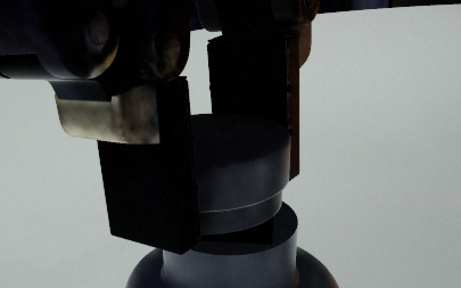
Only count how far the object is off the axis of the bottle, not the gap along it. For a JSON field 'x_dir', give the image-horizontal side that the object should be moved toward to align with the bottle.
right

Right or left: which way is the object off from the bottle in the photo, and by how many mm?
Left, 5.3 mm

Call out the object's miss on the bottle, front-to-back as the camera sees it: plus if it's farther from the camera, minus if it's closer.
+5.0 mm

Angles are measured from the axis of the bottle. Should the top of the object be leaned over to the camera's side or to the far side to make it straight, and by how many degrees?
To the camera's side, 3 degrees.

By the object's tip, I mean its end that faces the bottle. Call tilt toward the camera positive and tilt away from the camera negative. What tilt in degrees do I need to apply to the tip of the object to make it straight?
-3°
